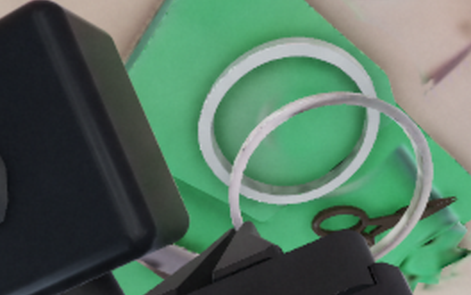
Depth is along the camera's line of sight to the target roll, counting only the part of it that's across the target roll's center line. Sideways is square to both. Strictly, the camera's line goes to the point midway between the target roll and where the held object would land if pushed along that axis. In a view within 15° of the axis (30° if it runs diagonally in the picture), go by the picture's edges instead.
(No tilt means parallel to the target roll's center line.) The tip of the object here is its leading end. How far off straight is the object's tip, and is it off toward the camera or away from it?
9.6°, away from the camera
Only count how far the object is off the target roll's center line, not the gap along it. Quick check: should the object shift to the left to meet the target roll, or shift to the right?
It should shift to the left.
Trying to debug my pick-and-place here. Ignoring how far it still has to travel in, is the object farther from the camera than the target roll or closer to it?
Farther
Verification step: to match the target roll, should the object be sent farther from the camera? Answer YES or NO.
NO
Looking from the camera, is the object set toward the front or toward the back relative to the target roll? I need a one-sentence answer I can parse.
It is set toward the back.
